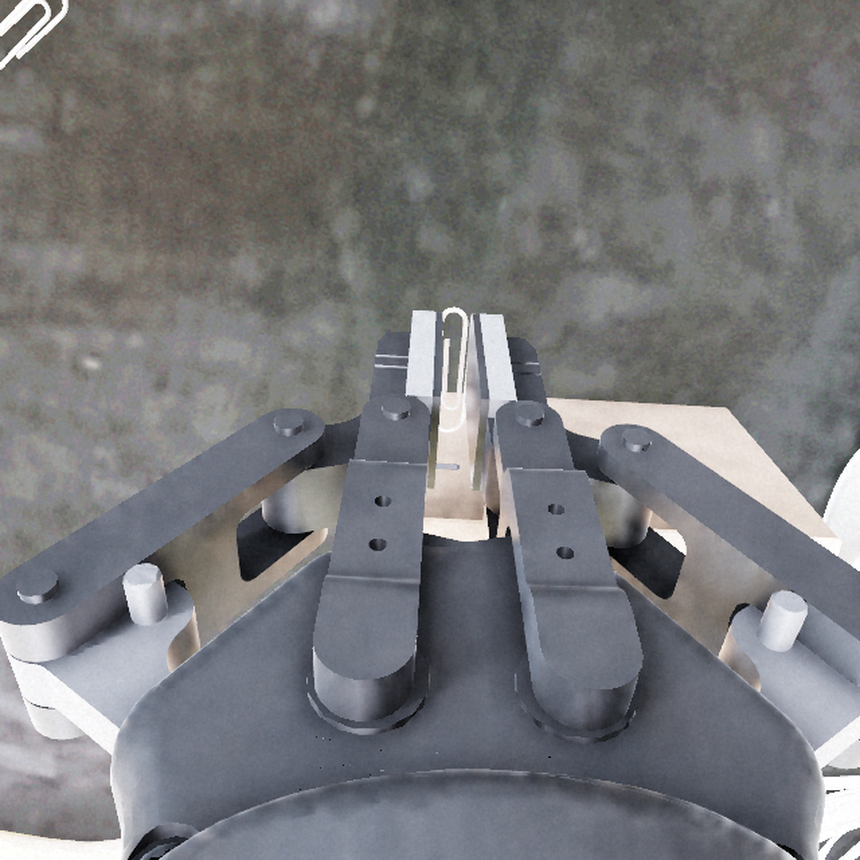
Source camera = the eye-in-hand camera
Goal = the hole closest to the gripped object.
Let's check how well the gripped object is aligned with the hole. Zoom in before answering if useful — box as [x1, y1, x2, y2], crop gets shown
[260, 270, 510, 520]
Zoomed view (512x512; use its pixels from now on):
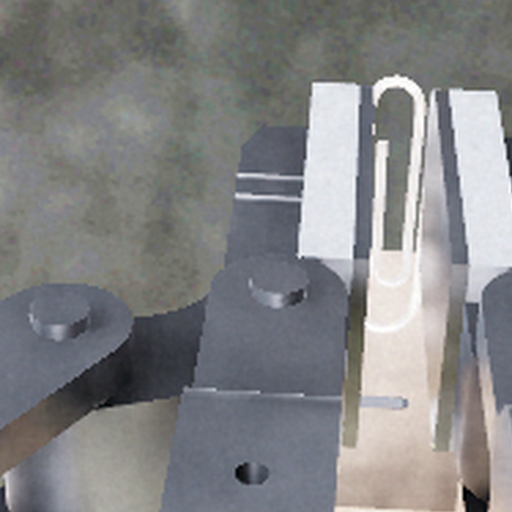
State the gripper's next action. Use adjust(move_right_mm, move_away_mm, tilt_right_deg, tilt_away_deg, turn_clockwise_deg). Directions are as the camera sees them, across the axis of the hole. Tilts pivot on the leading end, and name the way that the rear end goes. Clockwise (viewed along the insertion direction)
adjust(-1.9, 0.1, -1, -12, 2)
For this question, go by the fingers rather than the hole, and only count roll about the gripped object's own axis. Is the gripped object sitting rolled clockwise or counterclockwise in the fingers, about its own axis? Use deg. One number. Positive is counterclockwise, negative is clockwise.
2.3
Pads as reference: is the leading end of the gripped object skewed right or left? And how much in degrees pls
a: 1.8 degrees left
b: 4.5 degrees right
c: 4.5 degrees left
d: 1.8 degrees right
a
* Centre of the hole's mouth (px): [359, 401]
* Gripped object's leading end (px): [381, 332]
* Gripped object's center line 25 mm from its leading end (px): [400, 114]
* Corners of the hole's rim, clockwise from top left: [315, 393], [402, 398], [403, 408], [315, 404]
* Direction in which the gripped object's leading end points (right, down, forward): [-0.08, 0.97, 0.22]
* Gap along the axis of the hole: 9 mm
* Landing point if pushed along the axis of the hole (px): [375, 402]
